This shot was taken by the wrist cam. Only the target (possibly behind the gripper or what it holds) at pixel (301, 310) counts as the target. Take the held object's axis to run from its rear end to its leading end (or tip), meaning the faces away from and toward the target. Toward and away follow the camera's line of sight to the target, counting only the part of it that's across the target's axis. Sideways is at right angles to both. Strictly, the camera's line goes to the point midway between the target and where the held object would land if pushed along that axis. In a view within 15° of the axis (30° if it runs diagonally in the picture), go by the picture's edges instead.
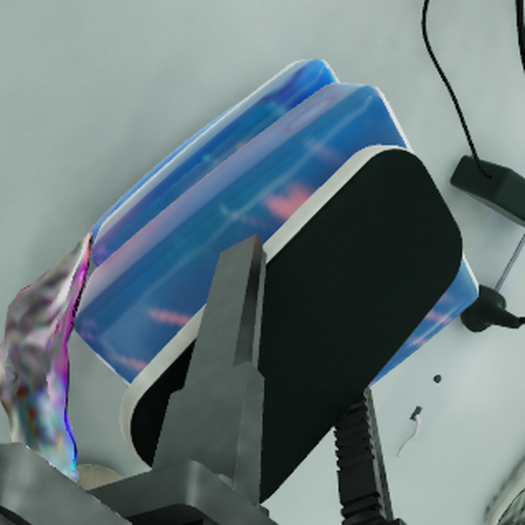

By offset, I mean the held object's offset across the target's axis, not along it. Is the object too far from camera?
No
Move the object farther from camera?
Yes
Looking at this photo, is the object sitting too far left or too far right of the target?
It's sitting too far left.
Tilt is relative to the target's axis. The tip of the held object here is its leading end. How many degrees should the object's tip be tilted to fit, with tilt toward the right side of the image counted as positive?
18°
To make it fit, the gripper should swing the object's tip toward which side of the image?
Right
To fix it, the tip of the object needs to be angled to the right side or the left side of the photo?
It needs to be angled to the right side.
